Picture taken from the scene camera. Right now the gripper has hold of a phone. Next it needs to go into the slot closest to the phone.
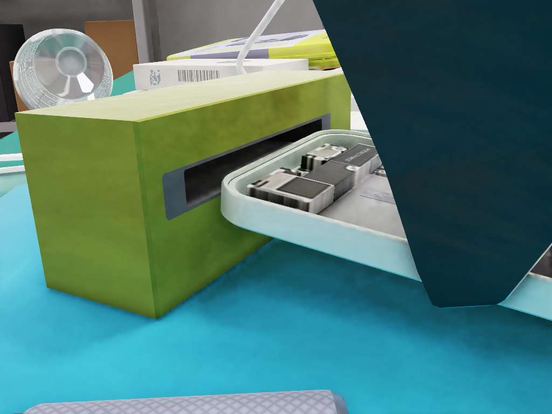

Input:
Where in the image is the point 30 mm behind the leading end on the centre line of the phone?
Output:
x=380, y=186

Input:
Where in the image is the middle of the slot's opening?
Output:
x=267, y=154

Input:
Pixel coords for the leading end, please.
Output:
x=276, y=162

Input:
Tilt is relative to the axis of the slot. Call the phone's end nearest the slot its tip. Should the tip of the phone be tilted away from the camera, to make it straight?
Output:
Yes

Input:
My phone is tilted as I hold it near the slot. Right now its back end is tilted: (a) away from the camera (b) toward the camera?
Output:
a

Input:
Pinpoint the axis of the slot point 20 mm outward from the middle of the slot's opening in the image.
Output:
x=334, y=161

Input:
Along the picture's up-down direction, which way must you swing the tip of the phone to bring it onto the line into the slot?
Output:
Downward

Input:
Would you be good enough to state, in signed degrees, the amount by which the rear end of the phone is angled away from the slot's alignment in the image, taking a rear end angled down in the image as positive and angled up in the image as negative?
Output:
+7°

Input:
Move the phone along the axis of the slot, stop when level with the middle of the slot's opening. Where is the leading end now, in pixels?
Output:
x=269, y=161

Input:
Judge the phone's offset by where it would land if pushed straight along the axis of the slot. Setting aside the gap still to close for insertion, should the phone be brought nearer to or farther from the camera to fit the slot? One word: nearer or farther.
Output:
nearer

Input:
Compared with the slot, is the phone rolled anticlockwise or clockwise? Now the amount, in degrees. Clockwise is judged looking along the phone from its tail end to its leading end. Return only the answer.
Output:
Anticlockwise, 1 deg

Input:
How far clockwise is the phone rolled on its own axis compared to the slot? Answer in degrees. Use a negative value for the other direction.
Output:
-1
